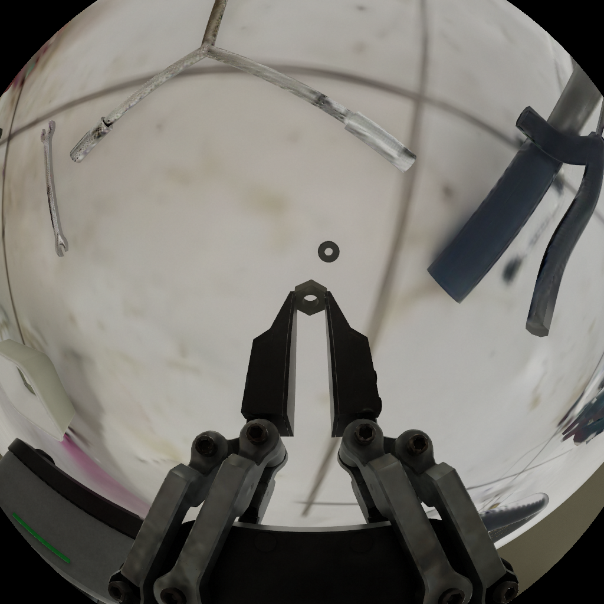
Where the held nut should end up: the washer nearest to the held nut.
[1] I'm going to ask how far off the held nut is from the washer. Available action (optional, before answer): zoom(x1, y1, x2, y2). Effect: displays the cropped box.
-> zoom(270, 220, 370, 320)
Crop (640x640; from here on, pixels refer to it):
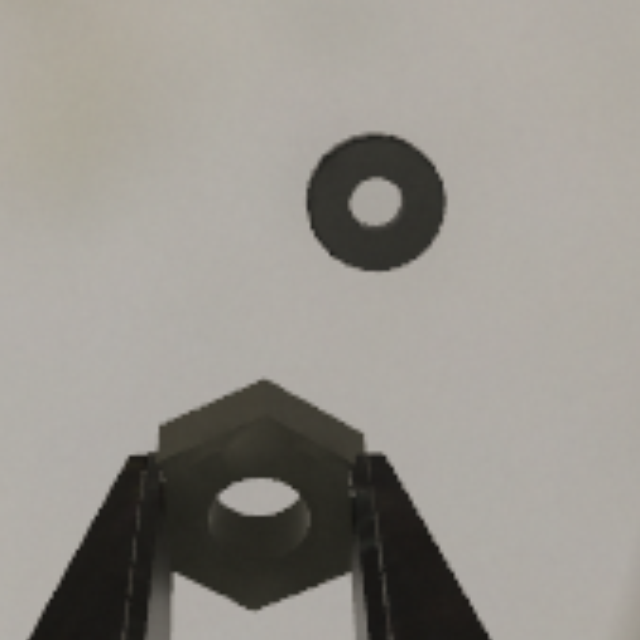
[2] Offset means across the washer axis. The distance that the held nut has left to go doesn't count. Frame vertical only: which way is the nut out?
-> Toward the bottom
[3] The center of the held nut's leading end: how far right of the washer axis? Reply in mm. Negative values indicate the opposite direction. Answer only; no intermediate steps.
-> -11.1
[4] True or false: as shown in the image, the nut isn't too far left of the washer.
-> False
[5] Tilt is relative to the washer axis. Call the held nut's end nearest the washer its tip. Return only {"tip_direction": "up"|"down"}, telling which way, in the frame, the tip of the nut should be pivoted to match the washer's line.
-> {"tip_direction": "down"}
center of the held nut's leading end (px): (258, 472)
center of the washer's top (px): (376, 204)
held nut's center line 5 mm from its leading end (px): (259, 512)
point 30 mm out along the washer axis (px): (408, 268)
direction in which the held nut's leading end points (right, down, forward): [0.02, -0.57, 0.82]
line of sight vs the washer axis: 10°
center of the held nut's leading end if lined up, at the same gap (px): (423, 299)
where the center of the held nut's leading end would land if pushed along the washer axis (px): (255, 333)
